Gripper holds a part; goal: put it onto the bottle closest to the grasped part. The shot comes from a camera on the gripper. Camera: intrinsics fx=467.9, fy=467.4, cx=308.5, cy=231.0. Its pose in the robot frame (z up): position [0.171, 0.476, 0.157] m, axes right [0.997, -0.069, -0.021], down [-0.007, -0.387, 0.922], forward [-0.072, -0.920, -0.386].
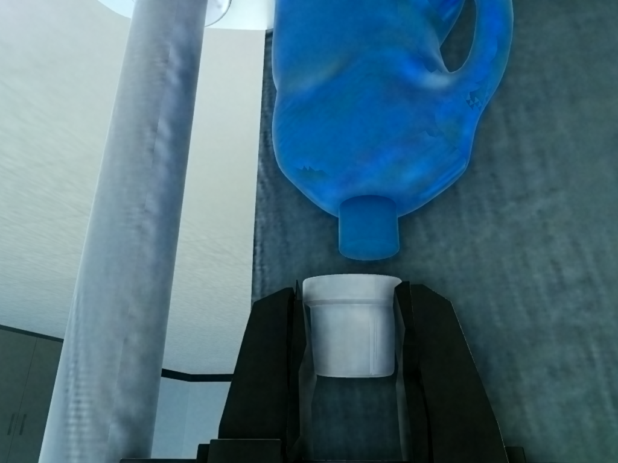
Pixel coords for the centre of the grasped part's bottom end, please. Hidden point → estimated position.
[351, 280]

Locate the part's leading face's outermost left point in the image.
[303, 280]

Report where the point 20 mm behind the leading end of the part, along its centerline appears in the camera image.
[353, 359]

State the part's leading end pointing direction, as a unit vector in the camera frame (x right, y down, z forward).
[0.00, -0.97, 0.23]

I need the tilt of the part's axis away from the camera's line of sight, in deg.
83 degrees

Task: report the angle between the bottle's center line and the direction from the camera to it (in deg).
70 degrees

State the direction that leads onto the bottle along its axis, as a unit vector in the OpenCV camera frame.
[0.02, -0.92, 0.39]

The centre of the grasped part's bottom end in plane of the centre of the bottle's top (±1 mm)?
no

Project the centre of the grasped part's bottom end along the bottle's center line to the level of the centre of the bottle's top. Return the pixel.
[351, 255]

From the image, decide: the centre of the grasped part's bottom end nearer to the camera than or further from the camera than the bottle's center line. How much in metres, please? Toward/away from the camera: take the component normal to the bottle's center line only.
further, 0.0034 m

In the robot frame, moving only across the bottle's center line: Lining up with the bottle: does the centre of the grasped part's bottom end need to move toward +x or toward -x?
+x

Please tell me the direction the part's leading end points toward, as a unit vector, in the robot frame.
[-0.01, 0.17, -0.99]

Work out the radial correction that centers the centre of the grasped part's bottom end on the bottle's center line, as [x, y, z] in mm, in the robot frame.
[4.4, 3.6, 0.0]

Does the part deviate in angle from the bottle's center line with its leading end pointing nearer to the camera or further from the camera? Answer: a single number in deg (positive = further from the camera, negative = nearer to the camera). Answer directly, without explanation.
-10

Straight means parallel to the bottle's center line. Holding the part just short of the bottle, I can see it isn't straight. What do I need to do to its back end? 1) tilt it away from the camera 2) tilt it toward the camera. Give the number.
2

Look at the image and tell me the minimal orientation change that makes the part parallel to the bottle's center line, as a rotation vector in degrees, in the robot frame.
[-10, 0, 0]

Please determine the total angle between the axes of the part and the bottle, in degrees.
10 degrees
